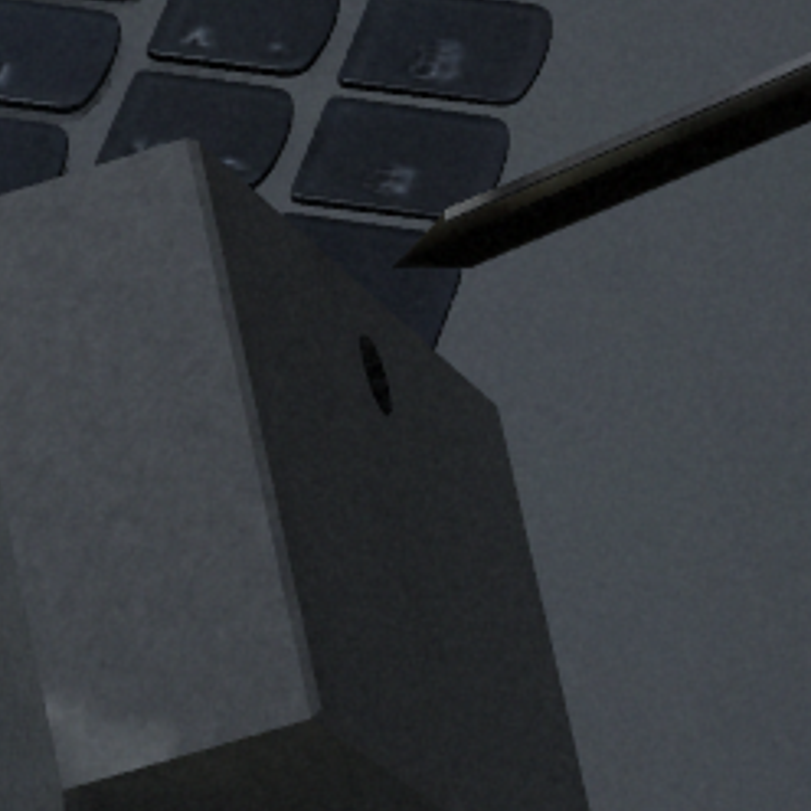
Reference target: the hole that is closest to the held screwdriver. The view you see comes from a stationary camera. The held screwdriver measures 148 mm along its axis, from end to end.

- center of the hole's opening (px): (374, 372)
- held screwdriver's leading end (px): (391, 268)
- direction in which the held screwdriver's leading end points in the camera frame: [-0.90, 0.38, 0.22]
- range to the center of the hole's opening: 50.4 cm
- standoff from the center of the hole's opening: 4.1 mm
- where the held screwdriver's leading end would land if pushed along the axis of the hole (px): (333, 286)
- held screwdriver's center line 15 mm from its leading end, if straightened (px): (602, 204)

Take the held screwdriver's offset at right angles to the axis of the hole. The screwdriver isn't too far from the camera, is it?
No, it isn't.

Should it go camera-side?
No.

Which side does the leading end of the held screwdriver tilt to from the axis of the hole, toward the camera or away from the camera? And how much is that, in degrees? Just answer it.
1° toward

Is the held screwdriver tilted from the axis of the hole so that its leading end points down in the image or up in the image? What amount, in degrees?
6° down

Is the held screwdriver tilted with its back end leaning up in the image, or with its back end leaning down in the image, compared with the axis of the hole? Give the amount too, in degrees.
6° up

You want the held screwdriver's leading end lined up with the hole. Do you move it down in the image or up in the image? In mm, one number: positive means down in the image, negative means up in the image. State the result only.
+6.4
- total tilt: 6°
